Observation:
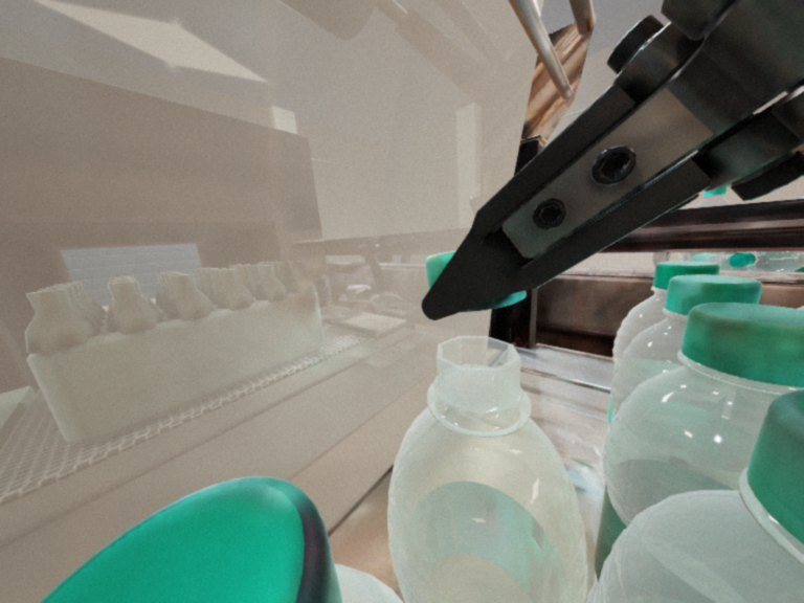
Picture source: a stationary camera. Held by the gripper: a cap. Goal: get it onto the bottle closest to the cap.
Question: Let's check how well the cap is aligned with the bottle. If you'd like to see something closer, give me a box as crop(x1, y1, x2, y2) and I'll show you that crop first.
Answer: crop(430, 280, 580, 430)
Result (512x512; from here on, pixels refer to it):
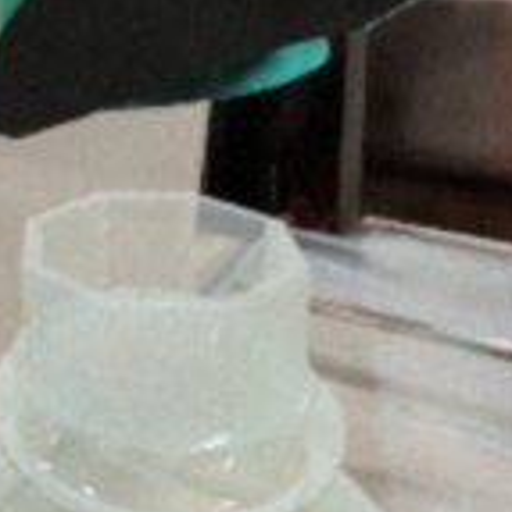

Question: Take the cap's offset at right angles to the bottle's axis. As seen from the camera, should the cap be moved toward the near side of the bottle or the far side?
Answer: near

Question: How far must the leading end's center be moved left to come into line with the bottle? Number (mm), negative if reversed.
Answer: 0.3

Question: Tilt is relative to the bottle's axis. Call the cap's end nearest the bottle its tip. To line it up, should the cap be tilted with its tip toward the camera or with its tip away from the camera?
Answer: Tilt it 2.2° with its tip away from the camera.

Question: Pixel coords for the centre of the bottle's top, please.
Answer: (155, 241)

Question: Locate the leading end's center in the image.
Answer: (157, 71)

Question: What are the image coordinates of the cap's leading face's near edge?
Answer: (157, 109)

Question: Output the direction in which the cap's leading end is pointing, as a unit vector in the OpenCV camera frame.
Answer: [0.17, 0.97, 0.17]

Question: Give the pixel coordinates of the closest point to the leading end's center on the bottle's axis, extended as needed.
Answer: (154, 105)

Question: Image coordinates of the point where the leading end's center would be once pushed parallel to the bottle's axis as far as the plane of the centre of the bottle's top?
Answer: (158, 191)
